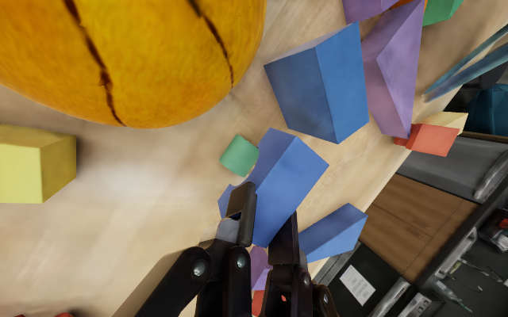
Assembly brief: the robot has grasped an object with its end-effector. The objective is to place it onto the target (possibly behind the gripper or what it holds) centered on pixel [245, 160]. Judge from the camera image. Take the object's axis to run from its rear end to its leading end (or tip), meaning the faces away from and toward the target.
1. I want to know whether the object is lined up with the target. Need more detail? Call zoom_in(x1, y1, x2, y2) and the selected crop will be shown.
zoom_in(180, 120, 320, 260)
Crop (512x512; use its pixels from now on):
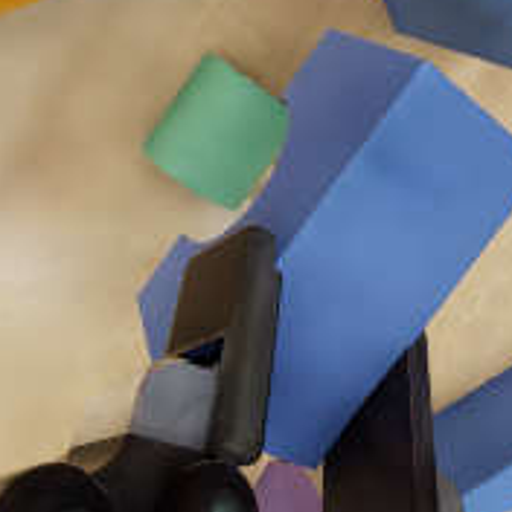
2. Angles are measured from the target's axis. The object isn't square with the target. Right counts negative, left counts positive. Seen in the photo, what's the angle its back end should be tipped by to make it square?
-3°
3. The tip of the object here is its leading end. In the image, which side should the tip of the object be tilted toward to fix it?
Left
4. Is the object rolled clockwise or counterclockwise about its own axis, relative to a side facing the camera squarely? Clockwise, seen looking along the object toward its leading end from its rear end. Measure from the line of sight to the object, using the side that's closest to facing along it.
counterclockwise
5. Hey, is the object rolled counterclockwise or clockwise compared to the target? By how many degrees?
clockwise, 1 degree
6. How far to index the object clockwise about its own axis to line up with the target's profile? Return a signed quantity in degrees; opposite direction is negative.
-1
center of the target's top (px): [241, 149]
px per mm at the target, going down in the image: 3.2
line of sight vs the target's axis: 29 degrees
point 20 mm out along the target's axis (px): [267, 176]
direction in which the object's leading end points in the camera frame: [-0.33, -0.31, 0.89]
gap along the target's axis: 34.4 mm
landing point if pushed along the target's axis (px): [241, 150]
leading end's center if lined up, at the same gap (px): [289, 200]
